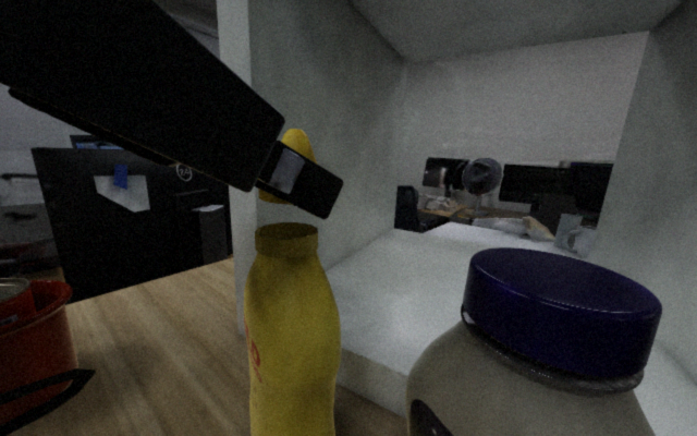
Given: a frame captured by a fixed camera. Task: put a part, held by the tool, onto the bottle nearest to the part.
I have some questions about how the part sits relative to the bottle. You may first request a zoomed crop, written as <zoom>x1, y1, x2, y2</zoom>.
<zoom>200, 100, 400, 300</zoom>
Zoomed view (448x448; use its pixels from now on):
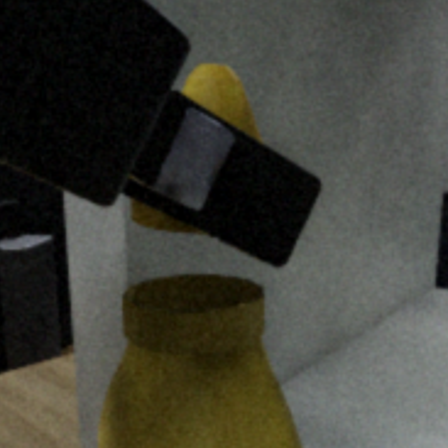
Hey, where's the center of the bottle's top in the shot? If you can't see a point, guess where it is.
(195, 291)
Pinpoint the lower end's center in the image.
(214, 218)
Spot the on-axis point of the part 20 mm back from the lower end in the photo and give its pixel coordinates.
(214, 133)
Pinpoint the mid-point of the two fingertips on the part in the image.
(256, 211)
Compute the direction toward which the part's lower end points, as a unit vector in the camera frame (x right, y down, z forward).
[-0.05, 0.97, 0.25]
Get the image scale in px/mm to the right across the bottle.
4.4
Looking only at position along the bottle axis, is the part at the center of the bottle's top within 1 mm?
No
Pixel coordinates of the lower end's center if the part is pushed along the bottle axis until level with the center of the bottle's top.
(215, 282)
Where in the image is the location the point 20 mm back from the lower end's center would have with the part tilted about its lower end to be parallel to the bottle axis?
(214, 133)
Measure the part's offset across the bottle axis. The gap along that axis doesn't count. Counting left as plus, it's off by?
-4.6 mm
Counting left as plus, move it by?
4.6 mm
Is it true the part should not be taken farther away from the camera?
Yes
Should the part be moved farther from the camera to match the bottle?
No
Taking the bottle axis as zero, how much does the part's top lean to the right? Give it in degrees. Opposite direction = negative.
0
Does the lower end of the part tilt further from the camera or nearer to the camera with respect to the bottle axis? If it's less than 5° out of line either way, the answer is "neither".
neither
